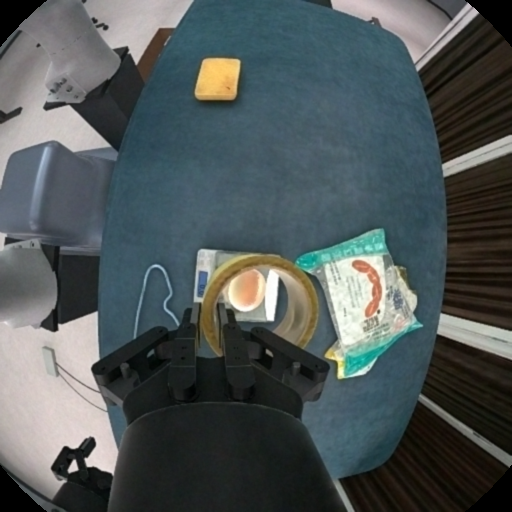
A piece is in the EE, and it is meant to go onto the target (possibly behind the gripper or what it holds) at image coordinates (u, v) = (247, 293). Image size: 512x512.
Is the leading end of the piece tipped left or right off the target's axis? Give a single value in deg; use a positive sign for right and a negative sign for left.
-7
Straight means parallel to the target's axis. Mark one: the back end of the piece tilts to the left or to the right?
right
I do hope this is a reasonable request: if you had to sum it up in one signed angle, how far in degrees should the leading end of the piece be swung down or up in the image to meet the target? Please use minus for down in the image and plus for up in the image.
-2°
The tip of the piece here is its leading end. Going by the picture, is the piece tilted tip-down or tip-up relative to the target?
tip-up
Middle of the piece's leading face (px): (251, 303)
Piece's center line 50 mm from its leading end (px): (263, 316)
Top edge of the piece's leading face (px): (252, 254)
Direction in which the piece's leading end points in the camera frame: [-0.21, -0.02, 0.98]
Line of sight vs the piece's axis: 17°
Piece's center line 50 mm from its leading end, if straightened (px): (256, 314)
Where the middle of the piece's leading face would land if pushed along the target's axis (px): (248, 295)
